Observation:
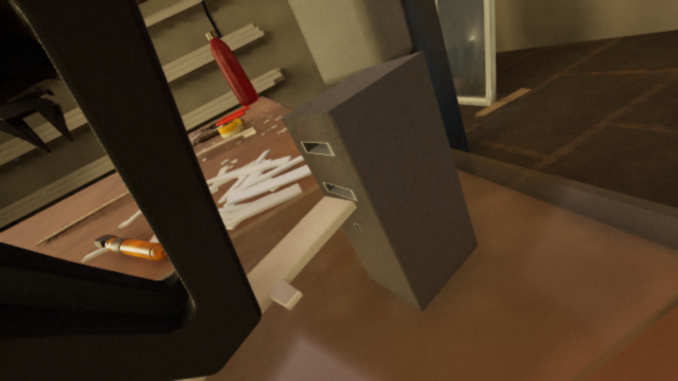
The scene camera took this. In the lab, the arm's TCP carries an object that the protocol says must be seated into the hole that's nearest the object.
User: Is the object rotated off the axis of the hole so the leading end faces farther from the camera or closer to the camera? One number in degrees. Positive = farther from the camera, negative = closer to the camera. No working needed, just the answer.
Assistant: 3

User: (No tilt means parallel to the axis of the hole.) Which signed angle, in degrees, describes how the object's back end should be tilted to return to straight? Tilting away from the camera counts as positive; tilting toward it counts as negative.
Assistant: +3°

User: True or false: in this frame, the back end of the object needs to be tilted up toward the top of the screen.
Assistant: True

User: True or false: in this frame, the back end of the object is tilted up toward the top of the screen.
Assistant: False

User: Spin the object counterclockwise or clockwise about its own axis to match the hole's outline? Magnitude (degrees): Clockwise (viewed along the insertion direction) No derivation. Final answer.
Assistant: 0 degrees

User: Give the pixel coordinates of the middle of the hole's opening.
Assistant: (338, 190)

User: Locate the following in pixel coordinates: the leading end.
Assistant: (340, 200)

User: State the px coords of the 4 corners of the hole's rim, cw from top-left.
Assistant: (324, 182), (350, 190), (354, 199), (328, 191)

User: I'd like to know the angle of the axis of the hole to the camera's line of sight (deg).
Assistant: 69 degrees

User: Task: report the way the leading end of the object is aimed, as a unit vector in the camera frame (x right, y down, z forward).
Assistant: [0.63, -0.66, 0.41]

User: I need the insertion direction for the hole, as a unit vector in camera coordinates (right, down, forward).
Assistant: [0.73, -0.58, 0.37]

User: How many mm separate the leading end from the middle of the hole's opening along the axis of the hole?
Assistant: 1.2 mm

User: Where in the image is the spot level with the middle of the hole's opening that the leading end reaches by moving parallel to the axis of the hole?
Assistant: (343, 198)

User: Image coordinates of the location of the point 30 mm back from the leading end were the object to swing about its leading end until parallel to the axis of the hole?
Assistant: (254, 271)
